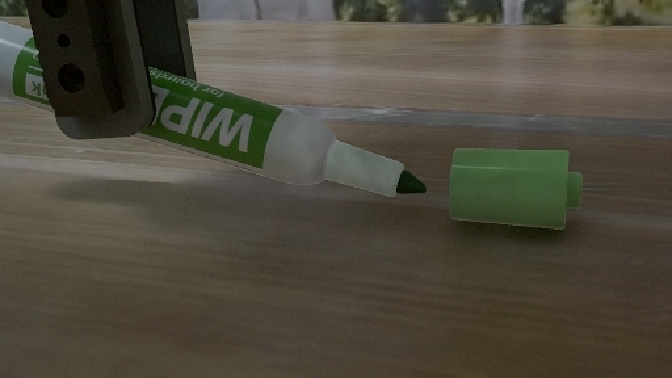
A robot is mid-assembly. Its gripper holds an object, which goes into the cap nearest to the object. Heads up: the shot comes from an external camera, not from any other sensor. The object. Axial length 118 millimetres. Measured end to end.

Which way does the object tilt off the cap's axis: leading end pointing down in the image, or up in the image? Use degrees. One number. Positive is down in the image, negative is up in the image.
14
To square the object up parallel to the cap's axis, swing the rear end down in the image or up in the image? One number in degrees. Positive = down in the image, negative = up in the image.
14
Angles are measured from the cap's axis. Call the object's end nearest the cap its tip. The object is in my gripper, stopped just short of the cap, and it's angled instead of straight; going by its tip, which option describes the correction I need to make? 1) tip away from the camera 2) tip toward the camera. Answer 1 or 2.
2
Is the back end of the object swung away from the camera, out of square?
No
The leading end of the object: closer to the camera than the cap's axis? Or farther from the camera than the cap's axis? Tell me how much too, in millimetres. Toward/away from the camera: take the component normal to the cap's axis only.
Unclear from this view: probably between 4 mm closer and 7 mm farther. A closer look or another angle would help.
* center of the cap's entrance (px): (454, 183)
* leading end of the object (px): (426, 189)
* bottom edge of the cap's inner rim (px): (452, 214)
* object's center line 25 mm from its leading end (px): (321, 157)
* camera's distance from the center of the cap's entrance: 19.0 cm
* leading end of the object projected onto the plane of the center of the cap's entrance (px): (454, 191)
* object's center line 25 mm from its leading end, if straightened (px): (319, 183)
